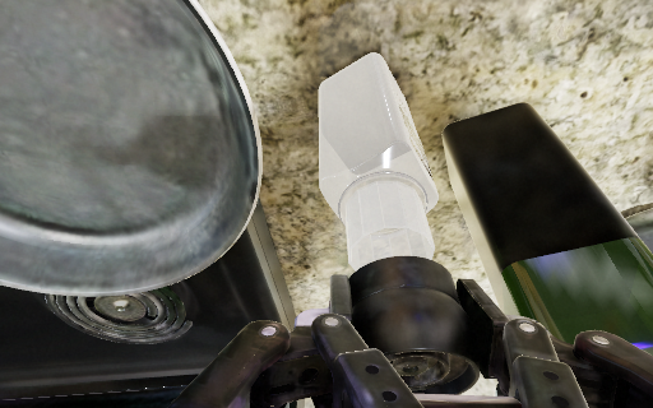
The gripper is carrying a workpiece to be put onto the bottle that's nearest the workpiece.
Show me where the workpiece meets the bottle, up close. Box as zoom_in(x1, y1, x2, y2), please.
zoom_in(260, 158, 510, 408)
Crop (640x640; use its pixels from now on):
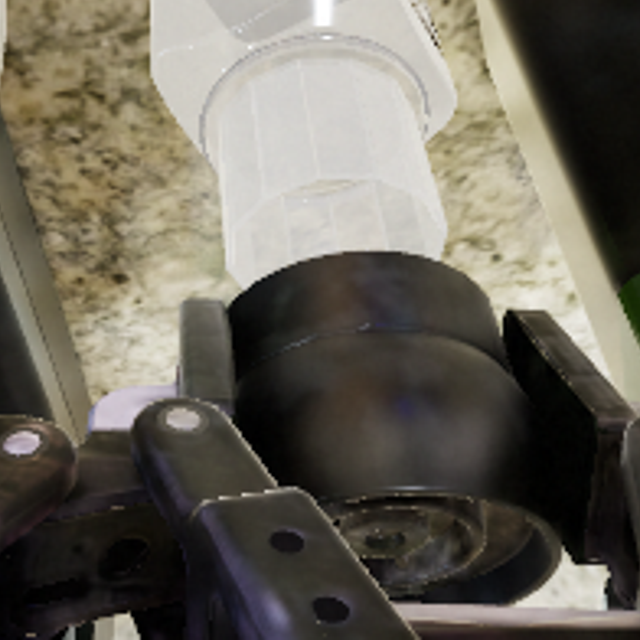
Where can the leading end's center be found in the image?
(352, 338)
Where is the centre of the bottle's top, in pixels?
(334, 249)
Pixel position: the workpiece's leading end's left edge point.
(215, 356)
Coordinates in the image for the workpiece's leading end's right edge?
(495, 319)
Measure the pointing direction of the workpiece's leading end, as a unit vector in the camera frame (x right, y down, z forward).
[0.00, -0.68, 0.74]
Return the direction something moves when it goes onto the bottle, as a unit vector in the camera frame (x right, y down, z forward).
[-0.02, -0.67, 0.74]
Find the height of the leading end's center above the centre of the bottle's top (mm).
21.5 mm
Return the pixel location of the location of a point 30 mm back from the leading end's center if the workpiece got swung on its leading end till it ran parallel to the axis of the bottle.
(383, 508)
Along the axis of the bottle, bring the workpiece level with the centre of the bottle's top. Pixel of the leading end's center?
(335, 241)
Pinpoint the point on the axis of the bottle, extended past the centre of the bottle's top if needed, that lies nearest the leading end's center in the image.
(352, 346)
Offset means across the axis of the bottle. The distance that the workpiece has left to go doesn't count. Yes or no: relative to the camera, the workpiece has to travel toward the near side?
No
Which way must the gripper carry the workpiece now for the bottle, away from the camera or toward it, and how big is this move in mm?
Away from the camera, 2.2 mm.
